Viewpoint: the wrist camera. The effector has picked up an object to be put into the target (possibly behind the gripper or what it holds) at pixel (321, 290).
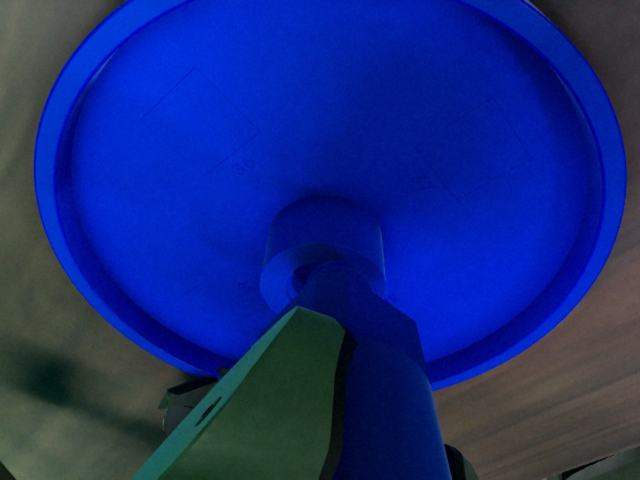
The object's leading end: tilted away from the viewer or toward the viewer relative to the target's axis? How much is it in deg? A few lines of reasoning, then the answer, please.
Leading end at [338, 280]
50 mm back along its center line: [340, 406]
If it were straight, that would be at [336, 430]
The difference has a component of 20.0 px toward the viewer
At about 2.1 px/mm, that's 20.0 / 2.1 = 9.5 mm
Its rear end leans asin(9.5 / 50) = 11° that way, so its leading end points away from the viewer
Final answer: away, 11 degrees

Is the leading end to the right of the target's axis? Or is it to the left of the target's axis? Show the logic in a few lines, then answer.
Leading end at [338, 280], target at [321, 290]
Gap along the axis ≈ 5.2 mm
Pushed straight in, it lands at [338, 269]
Its miss has a component of 16.0 px to the right
Scale that way ≈ 2.96 px/mm
Offset = 16.0 / 2.96 = 5.4 mm
Final answer: right

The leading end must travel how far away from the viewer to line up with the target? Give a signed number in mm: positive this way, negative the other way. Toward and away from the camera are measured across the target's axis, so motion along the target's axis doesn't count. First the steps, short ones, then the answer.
Leading end at [338, 280], target at [321, 290]
Gap along the axis ≈ 5.2 mm
Pushed straight in, it lands at [338, 269]
Its miss has a component of 21.1 px toward the viewer
Scale that way ≈ 2.05 px/mm
Offset = 21.1 / 2.05 = 10.3 mm
Final answer: 10.3
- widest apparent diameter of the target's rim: 74 px
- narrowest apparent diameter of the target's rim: 51 px
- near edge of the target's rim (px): [322, 263]
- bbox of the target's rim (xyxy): [284, 263, 358, 313]
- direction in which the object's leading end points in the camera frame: [0.03, -0.51, 0.86]
